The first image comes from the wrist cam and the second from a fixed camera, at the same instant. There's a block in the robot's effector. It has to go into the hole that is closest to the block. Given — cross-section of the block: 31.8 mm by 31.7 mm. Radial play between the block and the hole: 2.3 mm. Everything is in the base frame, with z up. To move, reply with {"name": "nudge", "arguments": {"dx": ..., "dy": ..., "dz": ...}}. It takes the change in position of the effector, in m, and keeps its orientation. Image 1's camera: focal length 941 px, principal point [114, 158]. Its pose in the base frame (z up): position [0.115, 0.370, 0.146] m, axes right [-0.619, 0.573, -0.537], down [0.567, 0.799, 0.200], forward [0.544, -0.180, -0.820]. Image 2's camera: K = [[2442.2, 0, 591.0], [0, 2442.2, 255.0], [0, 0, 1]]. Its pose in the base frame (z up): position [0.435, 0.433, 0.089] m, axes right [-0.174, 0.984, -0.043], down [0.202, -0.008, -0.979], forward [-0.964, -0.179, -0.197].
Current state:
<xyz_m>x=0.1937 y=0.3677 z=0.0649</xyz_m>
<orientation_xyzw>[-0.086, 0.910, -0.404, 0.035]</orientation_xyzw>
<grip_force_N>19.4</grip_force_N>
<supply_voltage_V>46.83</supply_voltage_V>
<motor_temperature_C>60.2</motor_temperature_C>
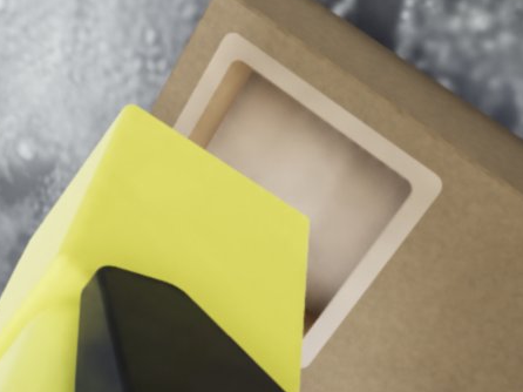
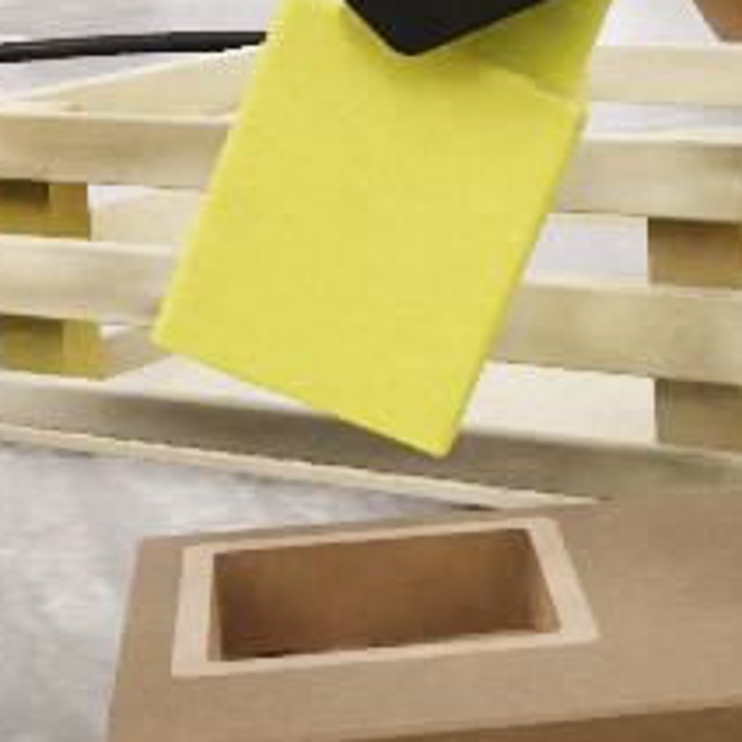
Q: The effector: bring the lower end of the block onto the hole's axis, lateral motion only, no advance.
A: {"name": "nudge", "arguments": {"dx": -0.0033, "dy": 0.0044, "dz": 0.0000}}
